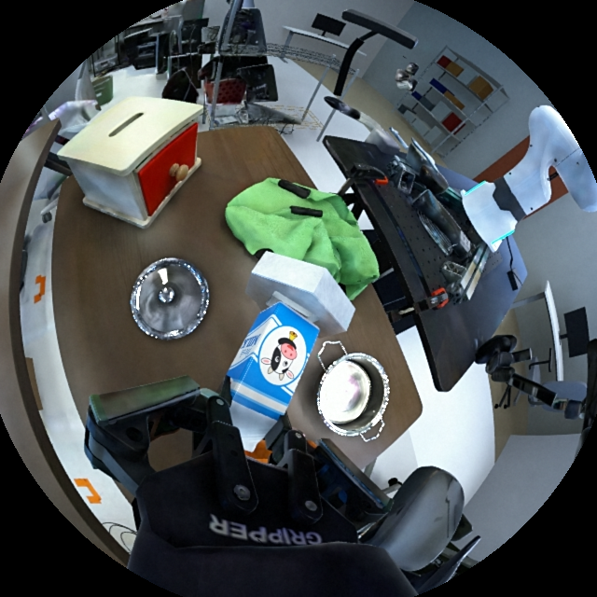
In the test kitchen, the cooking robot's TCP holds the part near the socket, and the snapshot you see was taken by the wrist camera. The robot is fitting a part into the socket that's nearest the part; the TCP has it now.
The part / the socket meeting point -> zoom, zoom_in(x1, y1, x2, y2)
zoom_in(190, 260, 400, 470)
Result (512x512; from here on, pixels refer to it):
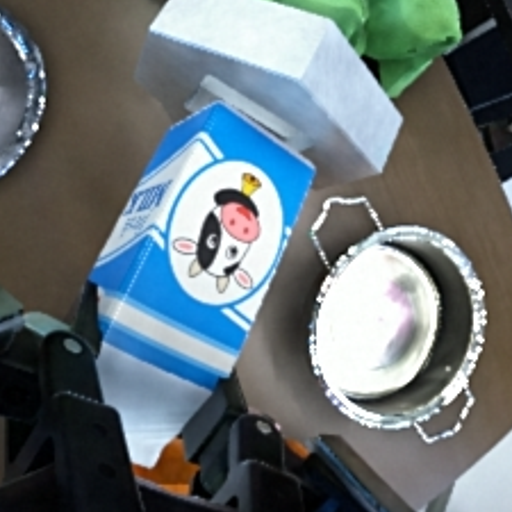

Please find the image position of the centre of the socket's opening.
(245, 123)

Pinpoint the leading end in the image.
(241, 144)

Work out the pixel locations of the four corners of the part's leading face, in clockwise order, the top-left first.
(171, 124), (222, 94), (319, 164), (256, 182)

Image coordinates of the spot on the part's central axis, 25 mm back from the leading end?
(209, 209)

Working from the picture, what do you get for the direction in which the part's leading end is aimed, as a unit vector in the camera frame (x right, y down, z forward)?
[0.38, -0.77, 0.52]

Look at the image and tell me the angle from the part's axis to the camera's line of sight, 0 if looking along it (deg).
65 degrees

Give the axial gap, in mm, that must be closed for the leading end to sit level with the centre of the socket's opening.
7.4 mm

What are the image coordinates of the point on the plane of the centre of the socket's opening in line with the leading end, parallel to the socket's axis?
(251, 125)

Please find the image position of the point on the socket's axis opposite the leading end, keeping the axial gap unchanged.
(235, 141)

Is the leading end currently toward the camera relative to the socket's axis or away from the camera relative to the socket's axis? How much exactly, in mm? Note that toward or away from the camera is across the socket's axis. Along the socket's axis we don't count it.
Unclear from this view: somewhere between 4.0 mm toward and 6.0 mm away. I'd look again from closer, or from another side.

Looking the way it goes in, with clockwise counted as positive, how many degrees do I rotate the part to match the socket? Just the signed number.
-11

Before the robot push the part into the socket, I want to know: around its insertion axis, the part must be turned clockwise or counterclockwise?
Counterclockwise

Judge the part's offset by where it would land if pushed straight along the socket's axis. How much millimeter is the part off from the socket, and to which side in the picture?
2.2 mm to the right

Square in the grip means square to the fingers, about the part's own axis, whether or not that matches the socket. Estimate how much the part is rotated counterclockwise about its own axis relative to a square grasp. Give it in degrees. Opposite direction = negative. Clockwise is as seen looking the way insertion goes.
-7

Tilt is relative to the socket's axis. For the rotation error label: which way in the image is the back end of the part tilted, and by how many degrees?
Right, 2°

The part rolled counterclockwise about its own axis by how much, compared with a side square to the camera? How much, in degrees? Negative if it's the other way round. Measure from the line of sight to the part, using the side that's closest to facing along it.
-21

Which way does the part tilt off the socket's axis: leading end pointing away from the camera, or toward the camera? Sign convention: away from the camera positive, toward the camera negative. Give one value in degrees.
8

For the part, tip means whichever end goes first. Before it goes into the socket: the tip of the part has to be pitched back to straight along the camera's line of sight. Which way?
Toward the lens
